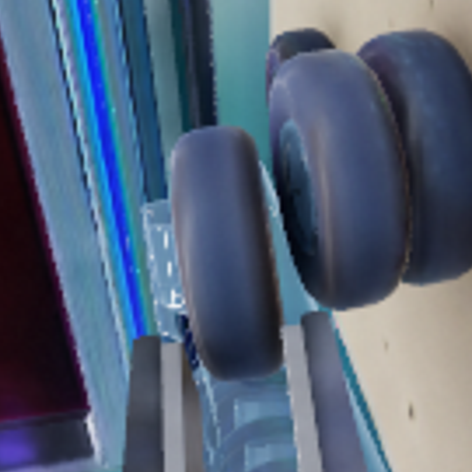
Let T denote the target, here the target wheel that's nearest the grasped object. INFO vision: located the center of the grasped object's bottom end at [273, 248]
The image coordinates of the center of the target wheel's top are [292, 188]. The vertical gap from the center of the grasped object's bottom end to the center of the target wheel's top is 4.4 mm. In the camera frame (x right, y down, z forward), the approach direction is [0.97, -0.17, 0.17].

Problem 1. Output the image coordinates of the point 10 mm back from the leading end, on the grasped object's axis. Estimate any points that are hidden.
[215, 256]

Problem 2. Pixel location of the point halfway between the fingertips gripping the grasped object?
[239, 363]

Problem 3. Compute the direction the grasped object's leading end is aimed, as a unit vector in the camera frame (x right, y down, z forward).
[0.99, -0.15, -0.01]

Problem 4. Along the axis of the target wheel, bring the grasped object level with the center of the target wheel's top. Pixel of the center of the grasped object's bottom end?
[297, 243]

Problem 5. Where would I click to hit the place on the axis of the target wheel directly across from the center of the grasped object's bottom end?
[266, 192]

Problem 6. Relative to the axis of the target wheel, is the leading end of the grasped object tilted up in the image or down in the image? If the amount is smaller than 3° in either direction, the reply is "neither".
neither

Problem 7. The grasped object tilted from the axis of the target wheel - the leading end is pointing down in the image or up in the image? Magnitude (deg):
1.3° down

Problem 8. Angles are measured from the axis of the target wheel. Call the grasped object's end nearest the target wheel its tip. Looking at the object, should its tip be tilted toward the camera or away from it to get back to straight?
away

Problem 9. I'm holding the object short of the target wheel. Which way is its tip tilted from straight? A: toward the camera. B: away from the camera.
A

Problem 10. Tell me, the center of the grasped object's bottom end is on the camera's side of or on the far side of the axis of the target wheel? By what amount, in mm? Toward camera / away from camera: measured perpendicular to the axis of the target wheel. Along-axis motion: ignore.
Hard to tell from this view: somewhere between 8.0 mm to the camera's side and 5.0 mm to the far side. A closer look or another angle would help.

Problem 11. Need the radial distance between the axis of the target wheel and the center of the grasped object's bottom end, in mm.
10.1
